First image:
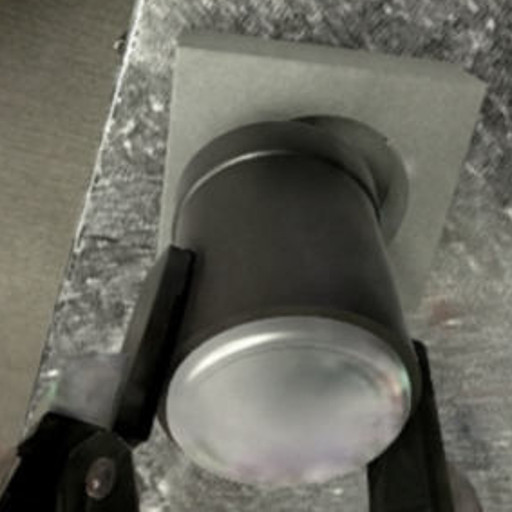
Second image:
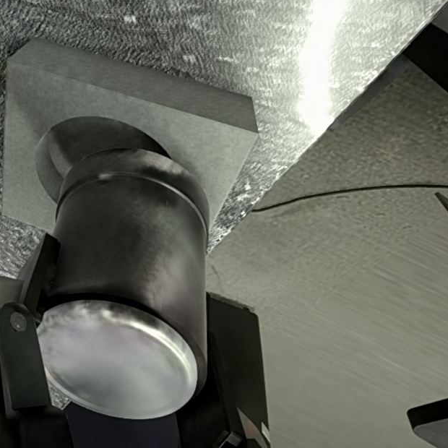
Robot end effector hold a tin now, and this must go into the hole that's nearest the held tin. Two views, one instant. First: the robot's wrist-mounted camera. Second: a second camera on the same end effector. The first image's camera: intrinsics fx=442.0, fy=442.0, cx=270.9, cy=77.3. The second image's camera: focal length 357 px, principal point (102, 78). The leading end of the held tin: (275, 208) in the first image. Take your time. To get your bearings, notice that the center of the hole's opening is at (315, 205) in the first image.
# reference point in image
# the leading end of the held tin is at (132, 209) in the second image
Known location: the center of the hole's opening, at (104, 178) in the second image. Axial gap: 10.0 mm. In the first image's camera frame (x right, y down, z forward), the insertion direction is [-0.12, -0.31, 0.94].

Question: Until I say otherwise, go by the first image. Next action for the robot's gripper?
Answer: Swing the tin's tail end 5° right and 4° towards the camera, pivoting on its leading end. Shift the tin 15 mm right and 11 mm away from the camera. Then slide it straight in.
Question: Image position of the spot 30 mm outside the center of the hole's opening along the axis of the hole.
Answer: (333, 256)
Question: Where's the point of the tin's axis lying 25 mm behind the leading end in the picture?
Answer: (279, 259)
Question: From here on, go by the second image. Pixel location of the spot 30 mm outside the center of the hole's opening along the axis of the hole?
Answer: (87, 223)
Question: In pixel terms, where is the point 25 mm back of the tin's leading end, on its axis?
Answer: (126, 249)
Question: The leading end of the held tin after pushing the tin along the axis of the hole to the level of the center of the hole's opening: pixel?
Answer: (135, 194)
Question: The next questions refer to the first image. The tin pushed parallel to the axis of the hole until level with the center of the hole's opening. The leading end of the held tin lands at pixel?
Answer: (272, 193)
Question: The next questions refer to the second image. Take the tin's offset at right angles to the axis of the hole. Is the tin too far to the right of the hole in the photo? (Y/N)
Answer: Y
